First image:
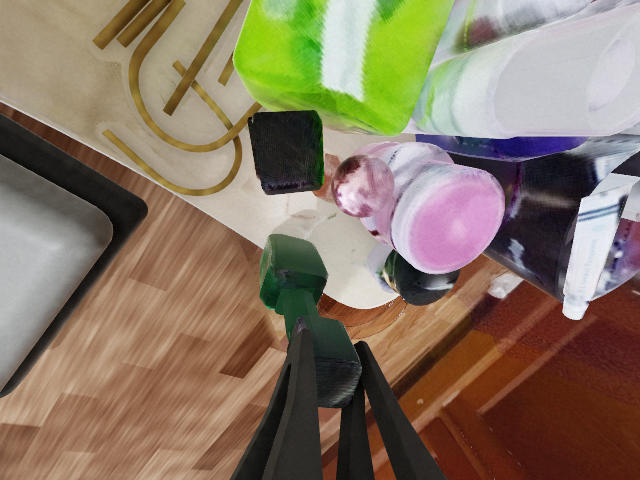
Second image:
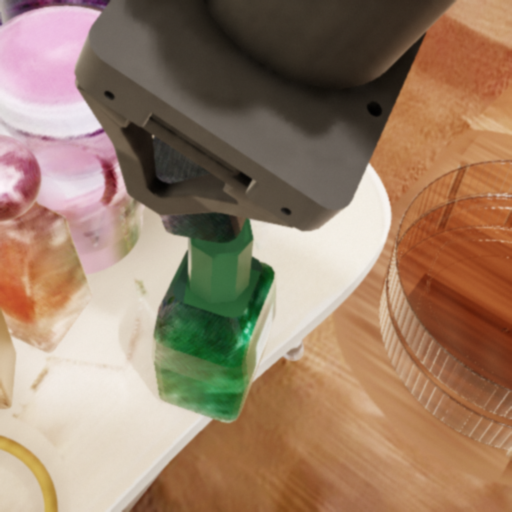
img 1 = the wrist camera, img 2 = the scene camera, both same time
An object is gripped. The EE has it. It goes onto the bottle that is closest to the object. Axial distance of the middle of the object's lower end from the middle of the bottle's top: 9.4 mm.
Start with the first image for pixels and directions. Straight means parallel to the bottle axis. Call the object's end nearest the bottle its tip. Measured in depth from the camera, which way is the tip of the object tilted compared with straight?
Away from the camera
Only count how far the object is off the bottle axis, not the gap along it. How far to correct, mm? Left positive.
5.4 mm
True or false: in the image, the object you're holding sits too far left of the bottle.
False
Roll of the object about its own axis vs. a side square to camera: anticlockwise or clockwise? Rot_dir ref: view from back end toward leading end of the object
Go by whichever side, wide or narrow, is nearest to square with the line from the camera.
clockwise
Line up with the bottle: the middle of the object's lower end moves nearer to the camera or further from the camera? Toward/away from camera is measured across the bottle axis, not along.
further
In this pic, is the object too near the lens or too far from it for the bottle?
Too near
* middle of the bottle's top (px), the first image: (305, 333)
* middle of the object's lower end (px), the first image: (316, 339)
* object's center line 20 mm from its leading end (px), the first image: (323, 364)
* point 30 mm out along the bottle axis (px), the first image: (315, 378)
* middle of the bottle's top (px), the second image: (220, 231)
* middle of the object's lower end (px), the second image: (210, 204)
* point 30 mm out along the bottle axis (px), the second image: (223, 175)
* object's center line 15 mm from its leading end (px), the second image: (201, 177)
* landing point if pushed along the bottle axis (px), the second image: (209, 220)
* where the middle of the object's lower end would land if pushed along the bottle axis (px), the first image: (312, 327)
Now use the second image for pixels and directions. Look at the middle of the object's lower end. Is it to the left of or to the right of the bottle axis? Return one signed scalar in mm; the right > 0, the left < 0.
-4.0
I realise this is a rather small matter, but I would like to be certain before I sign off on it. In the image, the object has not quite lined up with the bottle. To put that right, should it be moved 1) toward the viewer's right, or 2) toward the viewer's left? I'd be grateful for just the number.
1
